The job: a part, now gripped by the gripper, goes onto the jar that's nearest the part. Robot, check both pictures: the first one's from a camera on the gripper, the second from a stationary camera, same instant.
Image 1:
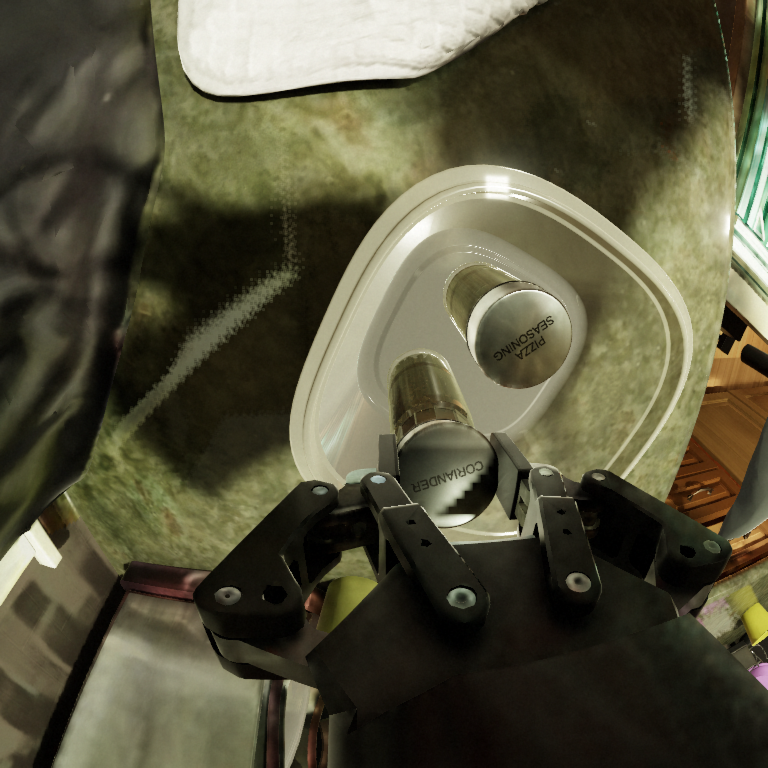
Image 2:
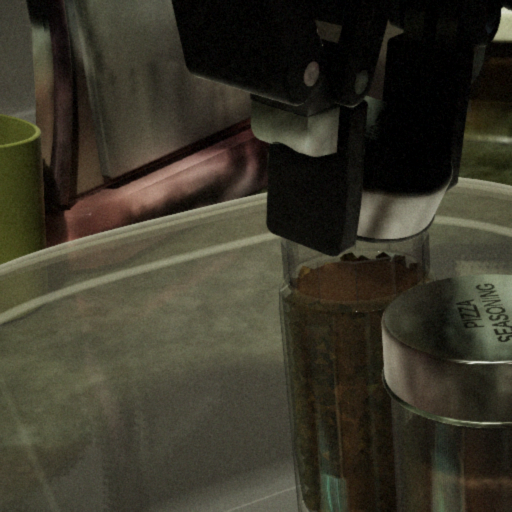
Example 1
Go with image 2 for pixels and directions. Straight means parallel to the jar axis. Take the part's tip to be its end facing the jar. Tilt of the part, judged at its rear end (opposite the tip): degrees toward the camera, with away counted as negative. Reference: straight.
18°

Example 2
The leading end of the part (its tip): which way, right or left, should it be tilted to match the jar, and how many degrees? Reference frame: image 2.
Right, 23°

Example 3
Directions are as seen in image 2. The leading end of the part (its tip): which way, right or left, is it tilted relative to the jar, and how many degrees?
Left, 23°

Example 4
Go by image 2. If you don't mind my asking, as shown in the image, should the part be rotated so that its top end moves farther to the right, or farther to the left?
Its top end should move 23° farther to the left.
